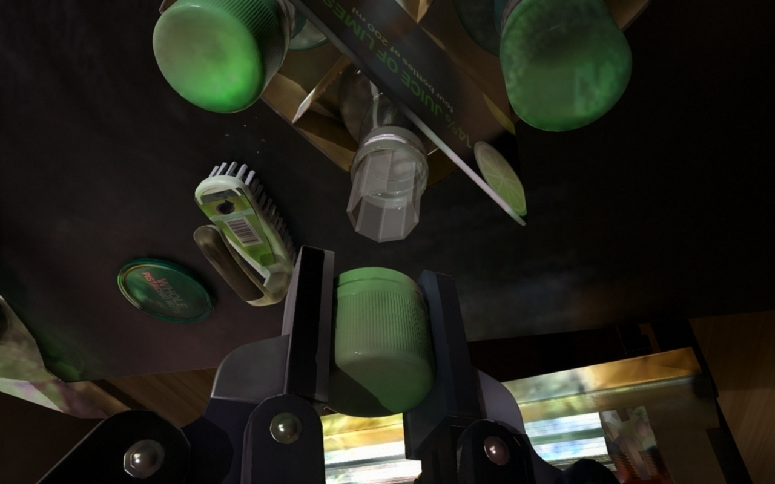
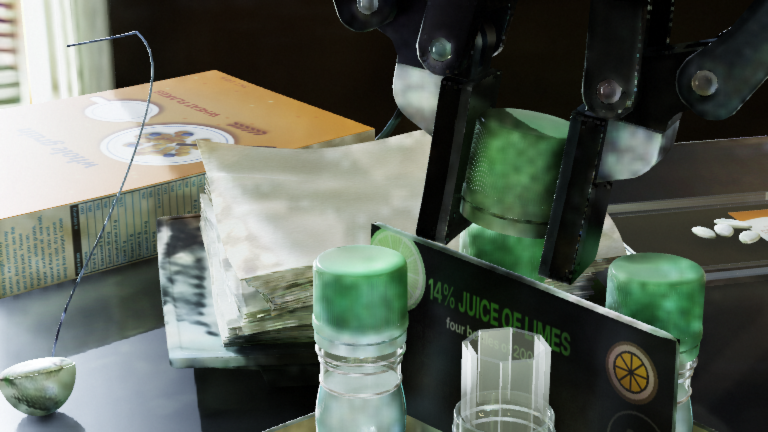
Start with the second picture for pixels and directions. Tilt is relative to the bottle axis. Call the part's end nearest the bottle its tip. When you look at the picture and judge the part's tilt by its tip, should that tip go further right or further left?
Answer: The tip should go further right.
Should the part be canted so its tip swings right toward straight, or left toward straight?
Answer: Right
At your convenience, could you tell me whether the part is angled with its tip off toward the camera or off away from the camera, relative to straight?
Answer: Toward
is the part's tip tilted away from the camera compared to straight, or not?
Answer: no
